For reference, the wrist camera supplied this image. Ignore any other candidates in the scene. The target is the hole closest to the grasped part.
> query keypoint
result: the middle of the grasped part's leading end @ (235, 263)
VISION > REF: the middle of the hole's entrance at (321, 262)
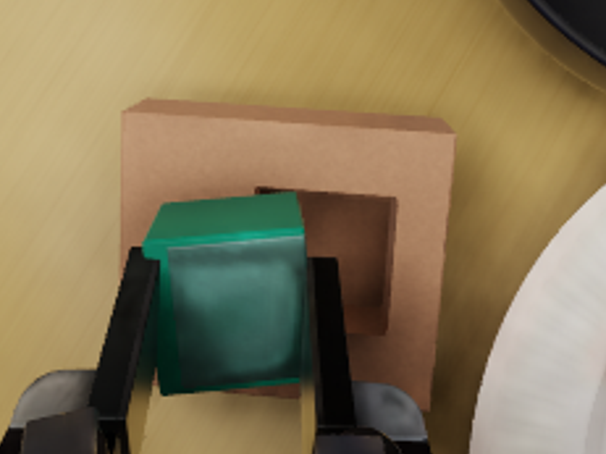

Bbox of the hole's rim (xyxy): [247, 186, 399, 336]
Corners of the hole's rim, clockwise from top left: (254, 186), (399, 197), (387, 336), (247, 324)
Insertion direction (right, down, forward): [0.07, -0.15, 0.99]
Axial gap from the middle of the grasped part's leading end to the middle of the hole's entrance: 8 mm
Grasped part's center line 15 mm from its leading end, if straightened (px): (225, 291)
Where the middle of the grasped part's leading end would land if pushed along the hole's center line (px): (240, 251)
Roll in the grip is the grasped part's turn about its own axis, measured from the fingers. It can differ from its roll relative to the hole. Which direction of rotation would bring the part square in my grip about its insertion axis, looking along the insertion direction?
Clockwise
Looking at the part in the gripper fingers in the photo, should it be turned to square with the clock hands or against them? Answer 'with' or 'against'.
with
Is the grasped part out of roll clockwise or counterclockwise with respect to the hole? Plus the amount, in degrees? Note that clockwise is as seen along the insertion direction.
7 degrees counterclockwise
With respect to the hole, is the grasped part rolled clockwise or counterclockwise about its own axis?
Counterclockwise
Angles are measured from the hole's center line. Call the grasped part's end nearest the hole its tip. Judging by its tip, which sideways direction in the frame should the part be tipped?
Right
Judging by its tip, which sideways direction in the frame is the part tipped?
Left
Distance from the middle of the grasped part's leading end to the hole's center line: 21 mm
